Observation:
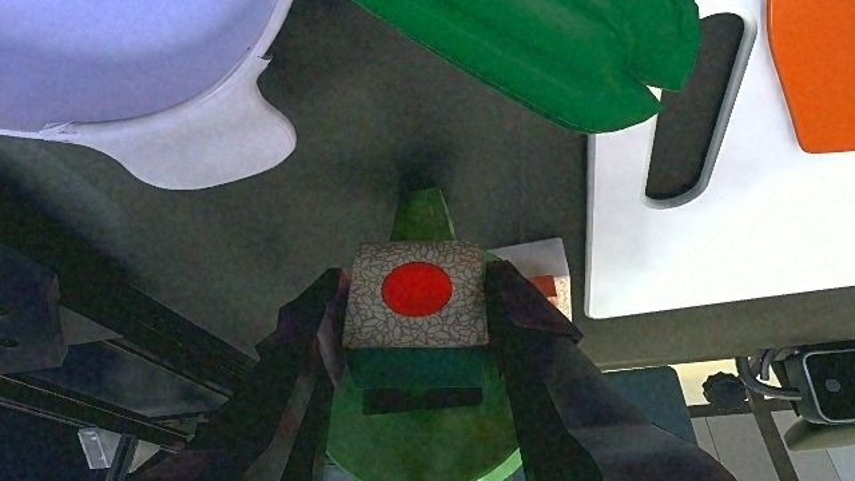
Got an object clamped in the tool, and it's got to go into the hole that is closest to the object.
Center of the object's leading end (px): (419, 332)
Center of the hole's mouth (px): (420, 350)
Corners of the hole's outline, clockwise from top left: (368, 305), (473, 289), (483, 404), (361, 415)
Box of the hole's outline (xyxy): [361, 289, 483, 415]
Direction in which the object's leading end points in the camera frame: [0.03, 0.71, 0.71]

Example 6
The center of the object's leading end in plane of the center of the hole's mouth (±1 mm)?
No
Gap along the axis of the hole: 11.6 mm
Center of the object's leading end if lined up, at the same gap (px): (409, 335)
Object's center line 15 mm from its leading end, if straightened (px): (403, 310)
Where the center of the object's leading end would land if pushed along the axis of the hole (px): (430, 346)

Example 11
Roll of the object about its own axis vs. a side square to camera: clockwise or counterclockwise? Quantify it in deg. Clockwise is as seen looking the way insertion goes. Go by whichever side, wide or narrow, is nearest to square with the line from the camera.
4° clockwise

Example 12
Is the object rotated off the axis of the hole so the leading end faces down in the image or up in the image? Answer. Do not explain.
Down

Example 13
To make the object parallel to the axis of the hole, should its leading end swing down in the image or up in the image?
Up

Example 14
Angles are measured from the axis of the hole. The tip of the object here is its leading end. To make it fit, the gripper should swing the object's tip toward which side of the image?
Right

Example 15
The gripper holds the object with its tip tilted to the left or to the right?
The tip is tilted to the left.
